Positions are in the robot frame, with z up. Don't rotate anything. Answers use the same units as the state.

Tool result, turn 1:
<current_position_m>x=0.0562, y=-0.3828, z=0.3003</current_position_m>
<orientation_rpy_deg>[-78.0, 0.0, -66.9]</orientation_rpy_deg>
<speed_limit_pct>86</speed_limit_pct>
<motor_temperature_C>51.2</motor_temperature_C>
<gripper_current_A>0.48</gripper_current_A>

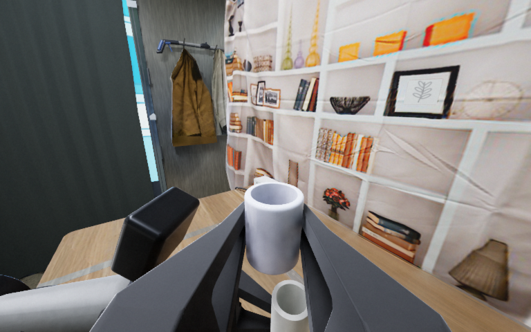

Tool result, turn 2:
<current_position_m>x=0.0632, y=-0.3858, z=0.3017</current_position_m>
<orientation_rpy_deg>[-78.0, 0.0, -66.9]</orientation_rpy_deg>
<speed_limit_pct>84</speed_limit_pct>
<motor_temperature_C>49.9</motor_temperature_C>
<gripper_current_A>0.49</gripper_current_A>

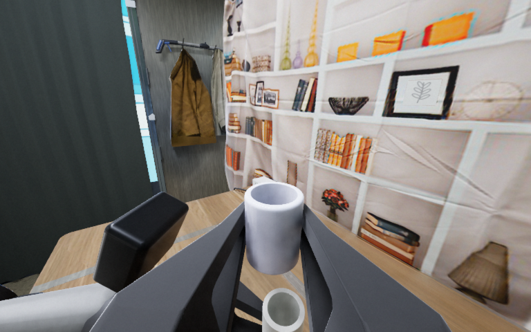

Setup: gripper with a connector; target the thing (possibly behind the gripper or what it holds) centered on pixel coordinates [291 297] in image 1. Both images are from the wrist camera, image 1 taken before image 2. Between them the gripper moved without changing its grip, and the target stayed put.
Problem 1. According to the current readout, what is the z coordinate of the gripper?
0.3017
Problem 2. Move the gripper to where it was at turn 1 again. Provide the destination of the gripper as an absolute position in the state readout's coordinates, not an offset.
x=0.0562, y=-0.3828, z=0.3003
